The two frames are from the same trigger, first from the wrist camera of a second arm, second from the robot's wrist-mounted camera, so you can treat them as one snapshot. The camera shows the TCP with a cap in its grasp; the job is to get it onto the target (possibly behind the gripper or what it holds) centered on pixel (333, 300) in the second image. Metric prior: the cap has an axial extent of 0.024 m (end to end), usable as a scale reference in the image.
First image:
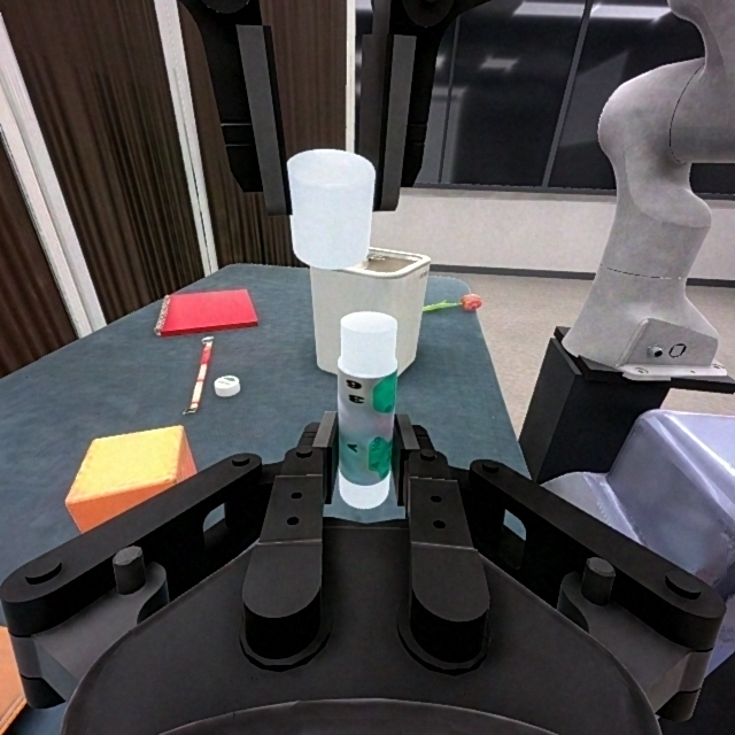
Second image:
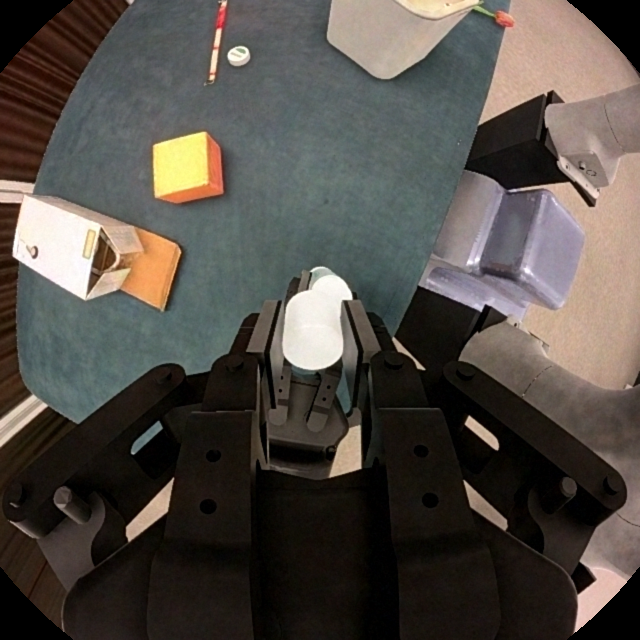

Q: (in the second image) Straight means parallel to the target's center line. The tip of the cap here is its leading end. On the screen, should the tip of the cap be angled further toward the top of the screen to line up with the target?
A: No
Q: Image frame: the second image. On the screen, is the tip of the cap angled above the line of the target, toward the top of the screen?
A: Yes
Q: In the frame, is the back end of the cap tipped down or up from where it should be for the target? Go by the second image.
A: down
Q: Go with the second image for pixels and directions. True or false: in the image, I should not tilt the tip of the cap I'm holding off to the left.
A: False
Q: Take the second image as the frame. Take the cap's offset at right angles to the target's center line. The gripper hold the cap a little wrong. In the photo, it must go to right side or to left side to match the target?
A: Right side
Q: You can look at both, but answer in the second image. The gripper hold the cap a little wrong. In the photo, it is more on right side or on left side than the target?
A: Left side
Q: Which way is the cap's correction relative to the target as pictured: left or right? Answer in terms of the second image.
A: Right
